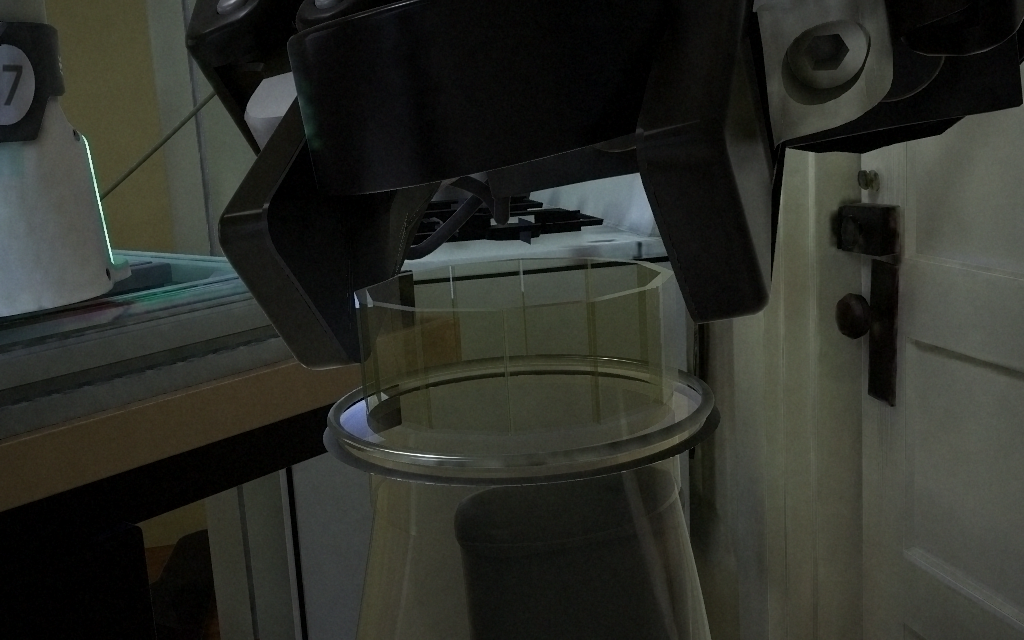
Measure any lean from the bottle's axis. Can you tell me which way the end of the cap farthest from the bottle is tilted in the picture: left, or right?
Left
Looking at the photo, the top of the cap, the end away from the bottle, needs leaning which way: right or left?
right
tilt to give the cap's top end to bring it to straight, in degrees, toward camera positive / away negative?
-3°
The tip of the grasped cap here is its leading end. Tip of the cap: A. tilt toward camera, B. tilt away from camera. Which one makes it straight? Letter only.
A
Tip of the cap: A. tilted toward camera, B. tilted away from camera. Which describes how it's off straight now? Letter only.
B
